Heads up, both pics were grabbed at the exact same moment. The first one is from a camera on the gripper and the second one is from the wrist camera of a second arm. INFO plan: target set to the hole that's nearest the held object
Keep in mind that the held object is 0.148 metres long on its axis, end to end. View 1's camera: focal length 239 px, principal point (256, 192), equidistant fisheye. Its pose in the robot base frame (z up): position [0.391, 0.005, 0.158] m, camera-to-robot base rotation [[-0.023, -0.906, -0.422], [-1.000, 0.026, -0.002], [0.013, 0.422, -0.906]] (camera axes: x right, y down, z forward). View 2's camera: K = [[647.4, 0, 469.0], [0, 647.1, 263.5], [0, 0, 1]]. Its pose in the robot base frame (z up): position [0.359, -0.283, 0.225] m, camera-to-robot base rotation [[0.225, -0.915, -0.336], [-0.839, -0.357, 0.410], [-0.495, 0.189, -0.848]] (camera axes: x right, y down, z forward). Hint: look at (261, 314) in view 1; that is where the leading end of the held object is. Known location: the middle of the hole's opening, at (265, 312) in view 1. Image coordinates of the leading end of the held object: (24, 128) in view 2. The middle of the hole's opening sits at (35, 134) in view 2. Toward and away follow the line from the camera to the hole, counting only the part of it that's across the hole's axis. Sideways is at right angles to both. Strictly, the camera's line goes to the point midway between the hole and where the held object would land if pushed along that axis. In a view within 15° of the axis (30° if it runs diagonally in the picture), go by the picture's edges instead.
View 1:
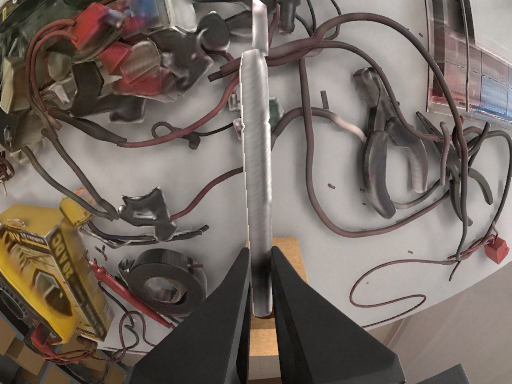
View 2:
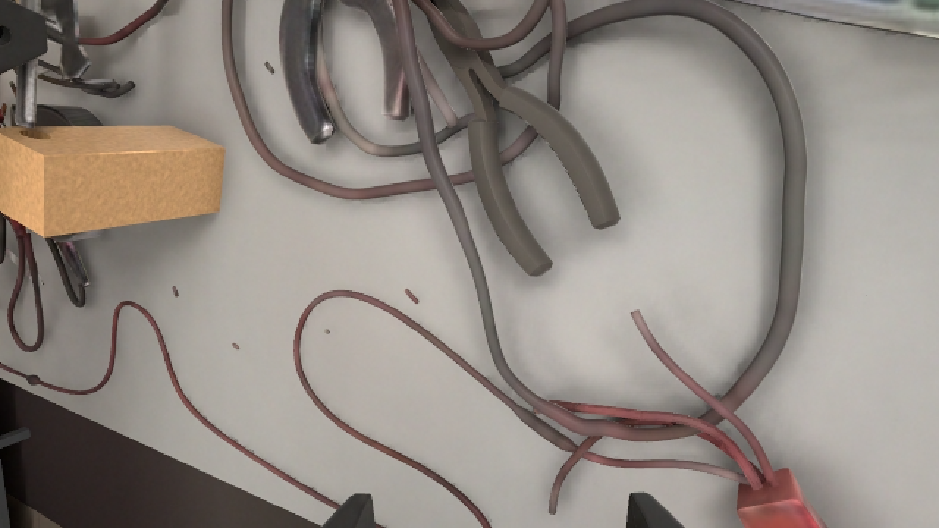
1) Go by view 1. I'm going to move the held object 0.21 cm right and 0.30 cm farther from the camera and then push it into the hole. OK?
Not yet. Swing the held object's tail end 2.7 deg closer to the camera, pivoting on its leading end. Then make that move, and guide it straight in.
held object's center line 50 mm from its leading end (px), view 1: (259, 241)
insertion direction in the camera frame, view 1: [0.03, 0.91, 0.42]
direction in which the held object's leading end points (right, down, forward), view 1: [0.04, 0.92, 0.38]
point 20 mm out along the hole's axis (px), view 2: (35, 86)
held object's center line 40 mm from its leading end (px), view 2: (28, 29)
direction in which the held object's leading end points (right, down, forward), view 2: [-0.24, 0.93, 0.29]
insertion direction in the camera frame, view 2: [-0.22, 0.92, 0.33]
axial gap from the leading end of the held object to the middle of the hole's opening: 0.23 cm
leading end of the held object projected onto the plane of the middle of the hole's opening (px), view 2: (25, 133)
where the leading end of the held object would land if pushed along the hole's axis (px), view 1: (261, 316)
